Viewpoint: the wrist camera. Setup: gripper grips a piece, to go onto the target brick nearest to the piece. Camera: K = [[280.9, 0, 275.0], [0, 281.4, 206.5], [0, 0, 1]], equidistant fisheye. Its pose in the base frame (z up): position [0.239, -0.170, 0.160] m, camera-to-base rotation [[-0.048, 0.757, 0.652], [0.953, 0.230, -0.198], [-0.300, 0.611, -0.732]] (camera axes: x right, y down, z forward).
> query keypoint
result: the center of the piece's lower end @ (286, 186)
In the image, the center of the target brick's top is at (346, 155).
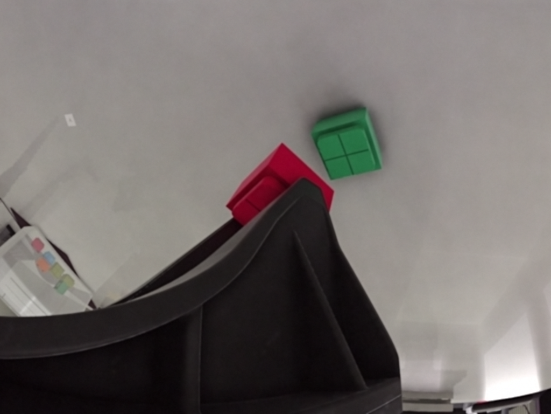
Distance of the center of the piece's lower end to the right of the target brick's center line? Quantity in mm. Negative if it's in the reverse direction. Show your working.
Leading end at (286, 186), target brick at (346, 155)
Gap along the axis ≈ 33.6 mm
Pushed straight on, it lands at (302, 152)
Its miss has a component of 42.2 px to the left
Scale that way ≈ 1.83 px/mm
Offset = 42.2 / 1.83 = 23.1 mm
=> -23.1
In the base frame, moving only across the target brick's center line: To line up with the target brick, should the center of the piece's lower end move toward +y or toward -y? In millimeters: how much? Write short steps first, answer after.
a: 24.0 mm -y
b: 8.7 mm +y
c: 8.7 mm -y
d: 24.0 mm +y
Move to the right ≈ 23.1 mm, along [0.15, 0.99, 0.00]
Move further from the camera ≈ -7.7 mm, along [0.99, -0.15, 0.00]
y: 23.1 × 0.99 + -7.7 × -0.15 = 24.0 mm
=> d
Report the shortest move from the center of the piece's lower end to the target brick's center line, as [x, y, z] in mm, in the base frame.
[-4.2, 24.0, 0.0]
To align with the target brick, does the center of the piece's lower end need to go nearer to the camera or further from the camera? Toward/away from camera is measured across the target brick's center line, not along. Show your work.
Leading end at (286, 186), target brick at (346, 155)
Gap along the axis ≈ 33.6 mm
Pushed straight on, it lands at (302, 152)
Its miss has a component of 12.2 px further from the camera
Scale that way ≈ 1.59 px/mm
Offset = 12.2 / 1.59 = 7.7 mm
=> Nearer
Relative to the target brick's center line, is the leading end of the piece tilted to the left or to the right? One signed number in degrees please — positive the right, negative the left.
-1
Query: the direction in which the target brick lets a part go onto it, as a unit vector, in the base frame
[0.00, 0.00, -1.00]
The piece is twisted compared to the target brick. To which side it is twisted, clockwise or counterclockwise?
Counterclockwise
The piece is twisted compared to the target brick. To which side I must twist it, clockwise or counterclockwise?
Clockwise
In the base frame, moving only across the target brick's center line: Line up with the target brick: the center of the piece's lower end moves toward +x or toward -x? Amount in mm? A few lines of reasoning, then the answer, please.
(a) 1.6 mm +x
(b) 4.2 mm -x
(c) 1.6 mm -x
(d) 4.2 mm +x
Move to the right ≈ 23.1 mm, along [0.15, 0.99, 0.00]
Move further from the camera ≈ -7.7 mm, along [0.99, -0.15, 0.00]
x: 23.1 × 0.15 + -7.7 × 0.99 = -4.2 mm
=> b
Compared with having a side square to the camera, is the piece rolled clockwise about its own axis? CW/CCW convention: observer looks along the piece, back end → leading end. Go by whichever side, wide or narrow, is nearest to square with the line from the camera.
Yes
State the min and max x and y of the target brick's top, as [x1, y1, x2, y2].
[314, 126, 376, 180]
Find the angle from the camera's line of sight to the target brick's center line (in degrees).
28
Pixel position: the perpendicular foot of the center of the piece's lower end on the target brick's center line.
(338, 190)
